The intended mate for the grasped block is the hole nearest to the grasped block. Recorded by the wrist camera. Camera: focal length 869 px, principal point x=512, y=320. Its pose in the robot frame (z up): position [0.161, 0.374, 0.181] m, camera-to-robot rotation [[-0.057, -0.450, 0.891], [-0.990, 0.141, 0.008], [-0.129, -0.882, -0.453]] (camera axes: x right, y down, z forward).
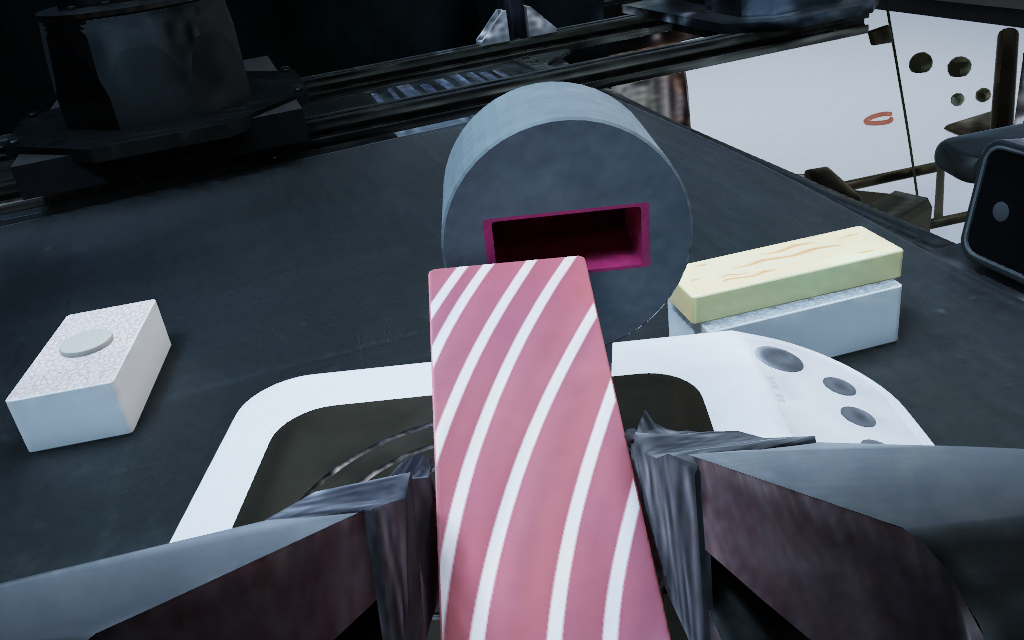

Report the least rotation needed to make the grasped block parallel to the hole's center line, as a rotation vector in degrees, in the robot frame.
[0, 17, 0]
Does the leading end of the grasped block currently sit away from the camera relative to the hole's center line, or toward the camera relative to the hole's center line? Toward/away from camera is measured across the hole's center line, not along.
Toward
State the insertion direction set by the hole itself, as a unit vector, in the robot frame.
[1.00, 0.00, 0.00]
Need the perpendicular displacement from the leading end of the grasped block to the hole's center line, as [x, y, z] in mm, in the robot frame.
[0.0, -11.7, -2.0]
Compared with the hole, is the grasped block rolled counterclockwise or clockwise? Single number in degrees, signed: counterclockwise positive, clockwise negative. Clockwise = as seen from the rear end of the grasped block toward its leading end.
-0.5
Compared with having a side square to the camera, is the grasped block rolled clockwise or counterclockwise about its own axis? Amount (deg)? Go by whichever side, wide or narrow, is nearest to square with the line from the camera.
Clockwise, 1.8 degrees
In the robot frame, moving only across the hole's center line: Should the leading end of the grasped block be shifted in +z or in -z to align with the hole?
-z
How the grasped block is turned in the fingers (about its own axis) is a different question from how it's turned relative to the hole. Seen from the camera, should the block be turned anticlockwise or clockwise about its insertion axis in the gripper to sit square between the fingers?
Anticlockwise
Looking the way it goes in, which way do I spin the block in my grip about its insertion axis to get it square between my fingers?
Counterclockwise
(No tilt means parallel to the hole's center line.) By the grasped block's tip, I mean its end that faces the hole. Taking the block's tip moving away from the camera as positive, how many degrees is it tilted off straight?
-16.5°
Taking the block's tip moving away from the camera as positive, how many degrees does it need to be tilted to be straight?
16.5°
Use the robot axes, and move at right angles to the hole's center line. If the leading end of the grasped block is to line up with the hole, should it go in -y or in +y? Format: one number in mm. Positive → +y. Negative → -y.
-12
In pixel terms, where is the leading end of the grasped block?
x=507, y=282
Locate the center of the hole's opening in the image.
x=568, y=243
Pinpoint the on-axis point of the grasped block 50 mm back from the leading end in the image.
x=542, y=550
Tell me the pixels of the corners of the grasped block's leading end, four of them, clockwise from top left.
x=427, y=268, x=584, y=251, x=584, y=295, x=434, y=311
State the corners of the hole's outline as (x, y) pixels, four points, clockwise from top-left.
x=491, y=222, x=640, y=206, x=642, y=264, x=497, y=279
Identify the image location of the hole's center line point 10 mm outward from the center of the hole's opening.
x=574, y=265
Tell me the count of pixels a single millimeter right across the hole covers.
5.5
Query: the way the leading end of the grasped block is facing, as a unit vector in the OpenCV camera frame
[-0.09, -0.68, 0.72]
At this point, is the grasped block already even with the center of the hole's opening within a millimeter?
No
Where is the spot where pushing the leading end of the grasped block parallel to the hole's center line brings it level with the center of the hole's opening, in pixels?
x=502, y=242
